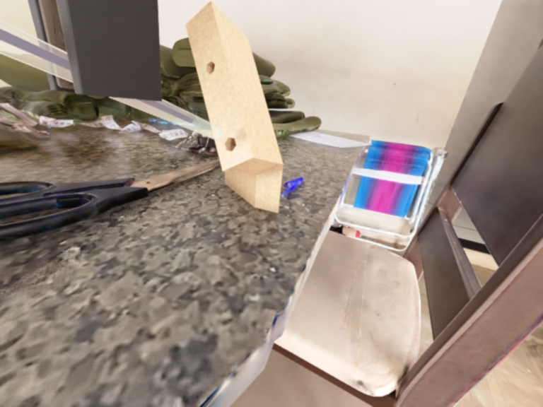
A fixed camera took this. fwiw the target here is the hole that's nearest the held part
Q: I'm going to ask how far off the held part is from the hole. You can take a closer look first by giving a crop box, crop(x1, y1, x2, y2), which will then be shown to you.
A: crop(160, 90, 260, 190)
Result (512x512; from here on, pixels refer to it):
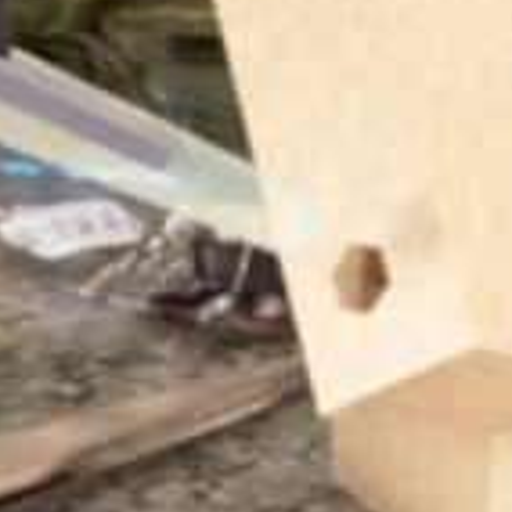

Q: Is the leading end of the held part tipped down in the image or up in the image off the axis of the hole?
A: Down

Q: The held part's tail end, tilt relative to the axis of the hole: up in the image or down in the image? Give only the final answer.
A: Up

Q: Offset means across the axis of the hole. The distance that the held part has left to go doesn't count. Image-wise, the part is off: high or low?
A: High

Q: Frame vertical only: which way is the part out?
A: Toward the top

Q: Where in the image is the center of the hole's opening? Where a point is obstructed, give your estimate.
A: (359, 278)

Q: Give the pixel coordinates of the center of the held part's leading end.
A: (296, 225)

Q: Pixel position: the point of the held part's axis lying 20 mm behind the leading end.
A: (161, 166)

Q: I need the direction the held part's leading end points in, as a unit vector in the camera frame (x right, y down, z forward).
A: [0.45, 0.03, 0.89]

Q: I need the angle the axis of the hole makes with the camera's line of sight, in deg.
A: 39

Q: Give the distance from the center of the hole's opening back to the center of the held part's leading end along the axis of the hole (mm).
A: 12

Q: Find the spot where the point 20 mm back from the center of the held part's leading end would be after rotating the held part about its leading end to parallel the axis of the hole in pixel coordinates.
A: (158, 182)

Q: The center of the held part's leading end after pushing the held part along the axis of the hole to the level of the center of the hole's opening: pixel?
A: (364, 247)
